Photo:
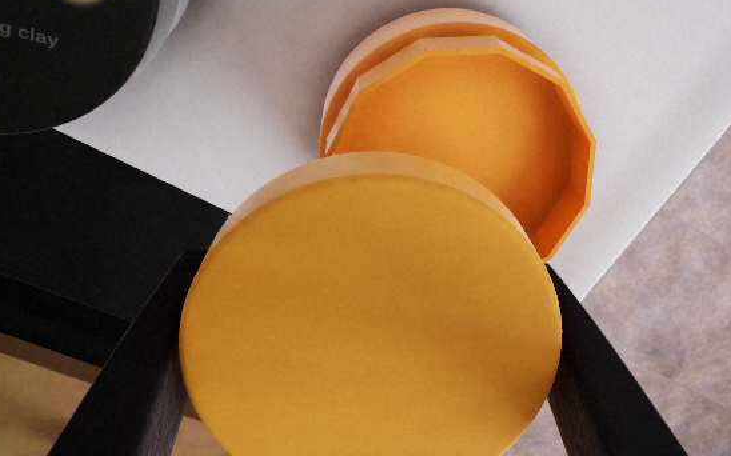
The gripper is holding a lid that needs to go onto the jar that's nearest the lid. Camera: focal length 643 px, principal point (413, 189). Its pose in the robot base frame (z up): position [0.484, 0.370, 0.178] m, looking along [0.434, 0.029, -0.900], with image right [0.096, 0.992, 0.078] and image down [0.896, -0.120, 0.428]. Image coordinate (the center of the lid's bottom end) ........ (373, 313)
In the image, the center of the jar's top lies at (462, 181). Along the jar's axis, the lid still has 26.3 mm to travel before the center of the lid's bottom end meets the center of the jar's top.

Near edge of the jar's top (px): (444, 45)
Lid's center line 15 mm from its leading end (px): (374, 354)
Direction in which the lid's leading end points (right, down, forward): [-0.08, -0.34, 0.94]
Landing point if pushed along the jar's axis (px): (371, 251)
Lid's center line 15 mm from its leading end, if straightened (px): (374, 360)
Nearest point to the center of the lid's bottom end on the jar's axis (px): (481, 235)
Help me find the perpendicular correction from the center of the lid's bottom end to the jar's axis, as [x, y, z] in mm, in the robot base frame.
[-16.2, 24.4, 0.0]
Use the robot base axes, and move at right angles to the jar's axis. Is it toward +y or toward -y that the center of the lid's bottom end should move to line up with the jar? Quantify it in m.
+y, 0.0244 m
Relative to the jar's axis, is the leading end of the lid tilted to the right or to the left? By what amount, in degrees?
Left, 1°
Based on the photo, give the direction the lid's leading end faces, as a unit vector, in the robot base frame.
[0.09, -0.01, -1.00]
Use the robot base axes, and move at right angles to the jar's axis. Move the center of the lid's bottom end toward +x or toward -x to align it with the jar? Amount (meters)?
-x, 0.0162 m
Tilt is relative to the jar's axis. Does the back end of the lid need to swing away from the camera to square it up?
Yes
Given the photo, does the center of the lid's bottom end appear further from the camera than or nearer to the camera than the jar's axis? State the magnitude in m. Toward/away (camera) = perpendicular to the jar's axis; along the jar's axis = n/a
Further, 0.0148 m
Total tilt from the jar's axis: 5°
